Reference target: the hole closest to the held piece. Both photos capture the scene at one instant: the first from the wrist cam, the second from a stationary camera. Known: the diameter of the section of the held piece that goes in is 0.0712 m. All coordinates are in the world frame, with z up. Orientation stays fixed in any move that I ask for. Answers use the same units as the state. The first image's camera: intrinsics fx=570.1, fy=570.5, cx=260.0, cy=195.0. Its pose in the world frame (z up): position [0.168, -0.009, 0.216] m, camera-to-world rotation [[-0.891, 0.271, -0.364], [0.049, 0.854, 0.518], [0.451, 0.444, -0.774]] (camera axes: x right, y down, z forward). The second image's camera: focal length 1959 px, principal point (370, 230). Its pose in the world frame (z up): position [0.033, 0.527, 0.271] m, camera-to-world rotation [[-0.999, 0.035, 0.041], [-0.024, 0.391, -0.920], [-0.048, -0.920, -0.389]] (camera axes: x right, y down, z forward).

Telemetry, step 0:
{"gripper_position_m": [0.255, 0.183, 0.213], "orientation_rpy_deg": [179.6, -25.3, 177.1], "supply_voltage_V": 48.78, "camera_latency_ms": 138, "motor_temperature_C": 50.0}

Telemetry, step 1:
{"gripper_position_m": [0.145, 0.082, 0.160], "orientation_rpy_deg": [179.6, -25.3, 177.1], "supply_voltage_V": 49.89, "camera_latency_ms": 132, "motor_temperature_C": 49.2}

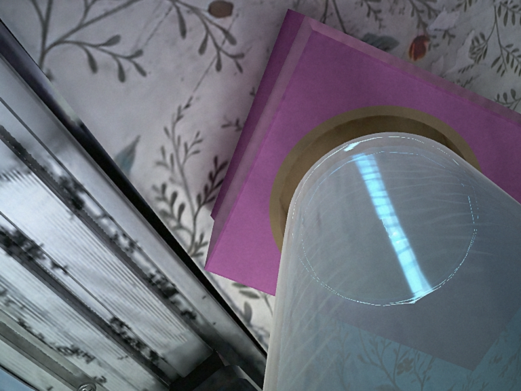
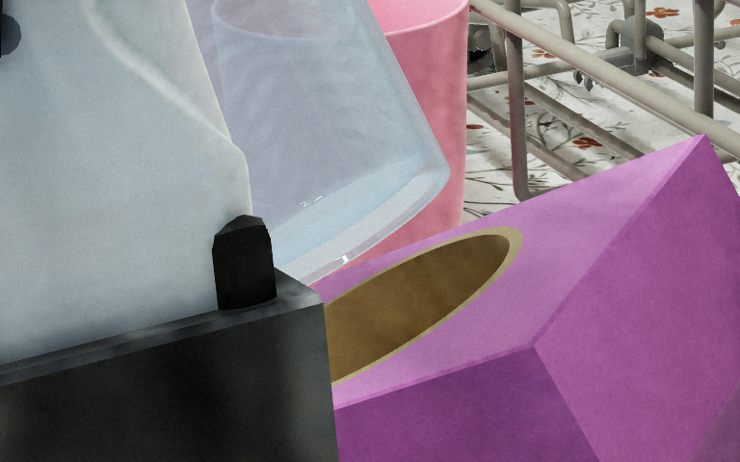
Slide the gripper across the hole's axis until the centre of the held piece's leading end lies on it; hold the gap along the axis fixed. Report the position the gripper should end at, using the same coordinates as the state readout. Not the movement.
[0.145, 0.085, 0.161]
